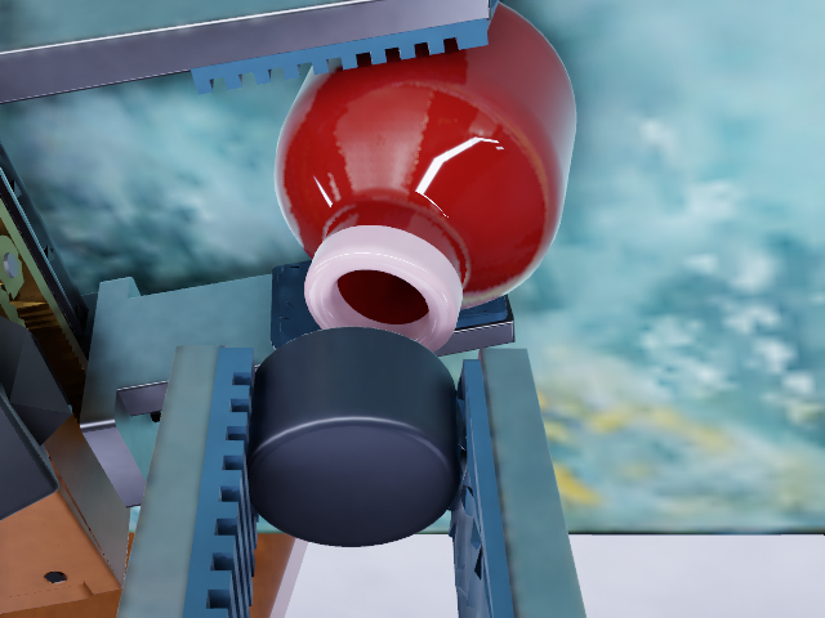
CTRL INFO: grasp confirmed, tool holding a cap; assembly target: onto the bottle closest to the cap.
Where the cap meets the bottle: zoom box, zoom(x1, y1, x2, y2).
zoom(140, 180, 560, 600)
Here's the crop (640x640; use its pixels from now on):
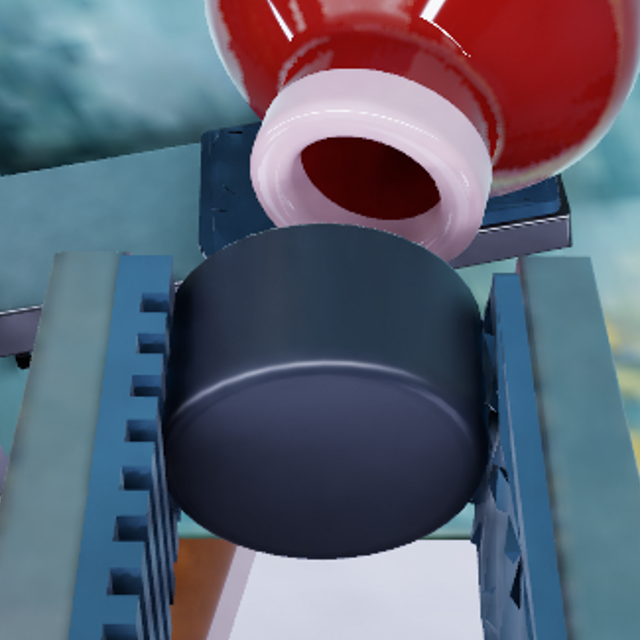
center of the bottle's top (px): [361, 199]
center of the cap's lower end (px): [324, 334]
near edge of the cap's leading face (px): [356, 222]
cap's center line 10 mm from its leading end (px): [324, 430]
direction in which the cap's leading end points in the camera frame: [-0.04, -0.68, 0.73]
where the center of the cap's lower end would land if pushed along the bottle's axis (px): [371, 187]

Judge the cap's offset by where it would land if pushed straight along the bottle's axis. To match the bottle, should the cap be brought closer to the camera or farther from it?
Farther

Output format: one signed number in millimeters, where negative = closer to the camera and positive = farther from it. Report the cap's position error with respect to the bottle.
-1.9

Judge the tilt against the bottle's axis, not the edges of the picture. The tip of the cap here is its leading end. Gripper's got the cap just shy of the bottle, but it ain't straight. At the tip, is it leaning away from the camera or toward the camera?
Away

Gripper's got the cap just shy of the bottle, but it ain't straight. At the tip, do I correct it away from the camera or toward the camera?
Toward

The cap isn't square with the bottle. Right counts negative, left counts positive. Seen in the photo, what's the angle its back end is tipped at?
-13°

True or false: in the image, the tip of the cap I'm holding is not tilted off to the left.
False
